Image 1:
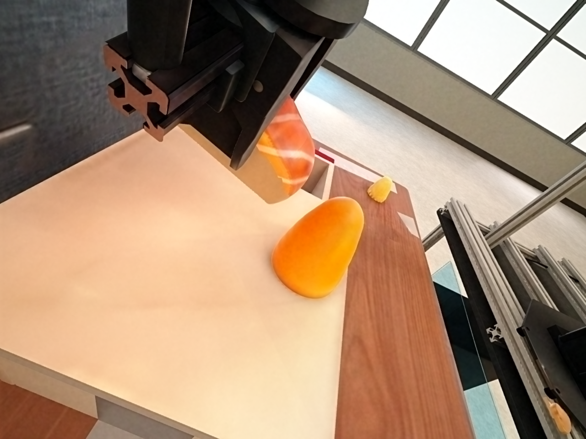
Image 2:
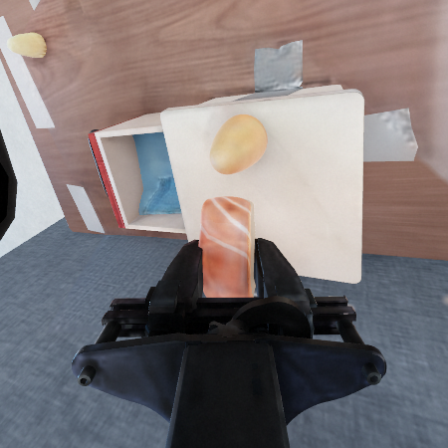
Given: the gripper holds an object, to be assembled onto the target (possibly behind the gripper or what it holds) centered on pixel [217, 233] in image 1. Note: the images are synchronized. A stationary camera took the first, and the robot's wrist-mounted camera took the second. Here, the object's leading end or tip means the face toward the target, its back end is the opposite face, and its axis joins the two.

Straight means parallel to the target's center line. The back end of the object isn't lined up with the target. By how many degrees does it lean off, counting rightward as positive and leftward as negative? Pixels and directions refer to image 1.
+16°
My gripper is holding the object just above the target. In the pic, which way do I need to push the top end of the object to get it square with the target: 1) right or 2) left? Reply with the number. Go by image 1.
2
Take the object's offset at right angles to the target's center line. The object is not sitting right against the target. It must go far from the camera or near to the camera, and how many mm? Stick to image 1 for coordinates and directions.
Near to the camera, by 6.7 mm.
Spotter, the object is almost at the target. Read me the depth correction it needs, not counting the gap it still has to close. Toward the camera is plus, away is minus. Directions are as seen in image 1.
+6.7 mm
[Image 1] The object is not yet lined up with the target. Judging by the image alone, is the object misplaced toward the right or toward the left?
Toward the left
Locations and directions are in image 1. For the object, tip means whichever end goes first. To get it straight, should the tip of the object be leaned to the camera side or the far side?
Lean it 11° to the camera side.
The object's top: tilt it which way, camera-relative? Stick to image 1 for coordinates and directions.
Away from the camera.
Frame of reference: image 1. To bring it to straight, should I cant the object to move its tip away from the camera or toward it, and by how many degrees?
Tip toward the camera, 11°
